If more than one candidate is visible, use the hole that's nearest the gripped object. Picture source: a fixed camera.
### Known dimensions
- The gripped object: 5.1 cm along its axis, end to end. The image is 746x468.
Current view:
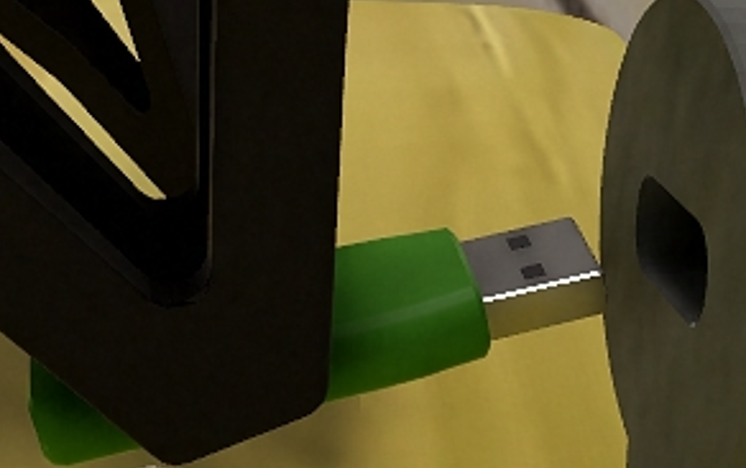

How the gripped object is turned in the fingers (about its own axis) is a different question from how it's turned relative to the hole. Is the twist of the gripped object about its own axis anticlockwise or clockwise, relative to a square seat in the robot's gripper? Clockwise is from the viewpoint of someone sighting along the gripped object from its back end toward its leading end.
Clockwise

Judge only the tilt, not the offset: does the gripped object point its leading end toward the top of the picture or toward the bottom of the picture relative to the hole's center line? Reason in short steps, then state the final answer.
Leading end at (591, 262)
50 mm back along its center line: (42, 393)
If it were straight, that would be at (24, 274)
The difference has a component of 121.3 px toward the bottom of the picture
At about 11.63 px/mm, that's 121.3 / 11.63 = 10.4 mm
Its back end leans asin(10.4 / 50) = 12° that way, so its leading end points toward the top of the picture
Answer: Up

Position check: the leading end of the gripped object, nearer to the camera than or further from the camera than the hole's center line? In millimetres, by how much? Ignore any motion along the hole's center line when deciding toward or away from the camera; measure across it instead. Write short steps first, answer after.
Leading end at (591, 262), hole at (669, 247)
Gap along the axis ≈ 5.1 mm
Pushed straight in, it lands at (642, 261)
Its miss has a component of 27.3 px further from the camera
Scale that way ≈ 3.27 px/mm
Offset = 27.3 / 3.27 = 8.3 mm
Answer: 8.3 mm further

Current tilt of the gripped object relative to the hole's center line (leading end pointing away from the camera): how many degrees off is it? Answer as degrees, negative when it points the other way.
-6

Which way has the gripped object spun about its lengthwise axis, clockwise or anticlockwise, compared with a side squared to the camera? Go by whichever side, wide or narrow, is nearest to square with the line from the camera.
Clockwise
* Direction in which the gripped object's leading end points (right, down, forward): [0.95, -0.21, 0.25]
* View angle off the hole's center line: 72°
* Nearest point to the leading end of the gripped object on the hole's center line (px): (616, 248)
